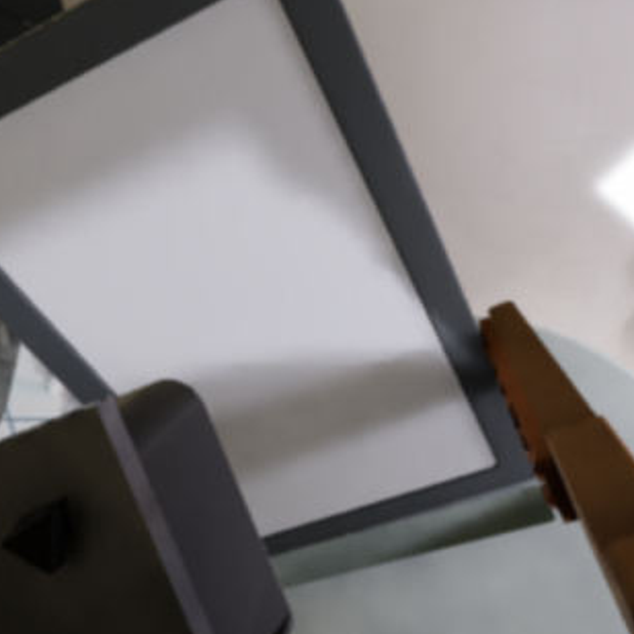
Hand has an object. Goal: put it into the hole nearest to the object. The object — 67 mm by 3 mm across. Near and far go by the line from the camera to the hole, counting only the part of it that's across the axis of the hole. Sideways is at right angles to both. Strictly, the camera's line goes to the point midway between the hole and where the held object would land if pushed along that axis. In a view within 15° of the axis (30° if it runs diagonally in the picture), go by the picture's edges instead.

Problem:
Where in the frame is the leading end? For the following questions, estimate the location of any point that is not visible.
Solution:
[379, 519]

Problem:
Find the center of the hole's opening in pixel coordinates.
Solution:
[375, 546]

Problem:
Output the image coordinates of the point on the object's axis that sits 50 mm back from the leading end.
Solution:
[274, 366]

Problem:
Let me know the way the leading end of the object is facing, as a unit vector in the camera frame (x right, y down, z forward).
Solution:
[0.45, 0.71, 0.54]

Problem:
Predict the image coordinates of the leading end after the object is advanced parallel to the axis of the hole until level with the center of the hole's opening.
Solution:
[385, 527]

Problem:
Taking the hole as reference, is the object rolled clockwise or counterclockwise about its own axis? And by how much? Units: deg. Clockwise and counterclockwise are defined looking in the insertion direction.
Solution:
Counterclockwise, 2°

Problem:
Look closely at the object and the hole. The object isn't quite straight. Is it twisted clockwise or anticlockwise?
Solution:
anticlockwise

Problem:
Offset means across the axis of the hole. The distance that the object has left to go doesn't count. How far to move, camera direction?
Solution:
2.2 mm toward the camera.

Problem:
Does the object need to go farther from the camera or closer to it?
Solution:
Closer to the camera, by 2.2 mm.

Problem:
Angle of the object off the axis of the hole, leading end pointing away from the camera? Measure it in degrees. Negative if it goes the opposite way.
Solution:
0

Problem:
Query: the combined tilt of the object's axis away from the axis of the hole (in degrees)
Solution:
0°
